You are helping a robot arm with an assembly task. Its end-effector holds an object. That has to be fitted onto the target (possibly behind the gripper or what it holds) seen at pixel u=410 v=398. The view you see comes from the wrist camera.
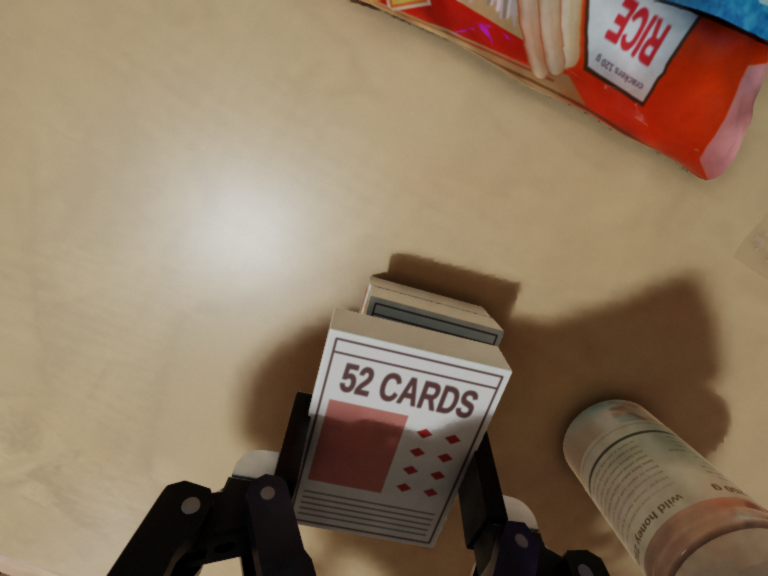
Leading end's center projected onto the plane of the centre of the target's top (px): (384, 388)
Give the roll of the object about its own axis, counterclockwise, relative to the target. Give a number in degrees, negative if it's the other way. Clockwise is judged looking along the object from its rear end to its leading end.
1
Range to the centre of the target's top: 20.0 cm
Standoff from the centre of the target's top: 26.3 mm
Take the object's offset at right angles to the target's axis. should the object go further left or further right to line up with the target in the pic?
further right
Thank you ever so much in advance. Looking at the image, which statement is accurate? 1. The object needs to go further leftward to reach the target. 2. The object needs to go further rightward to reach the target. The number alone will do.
2
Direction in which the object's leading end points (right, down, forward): [-0.02, -0.35, 0.94]
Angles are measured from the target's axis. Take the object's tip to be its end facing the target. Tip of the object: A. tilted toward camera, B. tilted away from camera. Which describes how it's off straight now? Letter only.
A
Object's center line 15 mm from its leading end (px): (387, 446)
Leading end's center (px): (386, 420)
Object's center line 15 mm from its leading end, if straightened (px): (388, 443)
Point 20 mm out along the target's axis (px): (414, 422)
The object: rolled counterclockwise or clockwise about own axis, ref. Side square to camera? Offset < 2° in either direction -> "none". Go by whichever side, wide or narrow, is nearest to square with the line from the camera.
Clockwise
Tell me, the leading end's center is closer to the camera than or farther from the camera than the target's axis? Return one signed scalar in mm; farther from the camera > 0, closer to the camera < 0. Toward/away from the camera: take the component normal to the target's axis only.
-6.9
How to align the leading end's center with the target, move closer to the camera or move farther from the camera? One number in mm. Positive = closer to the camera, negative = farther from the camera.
-6.9
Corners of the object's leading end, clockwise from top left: (334, 306), (498, 346), (428, 511), (289, 485)
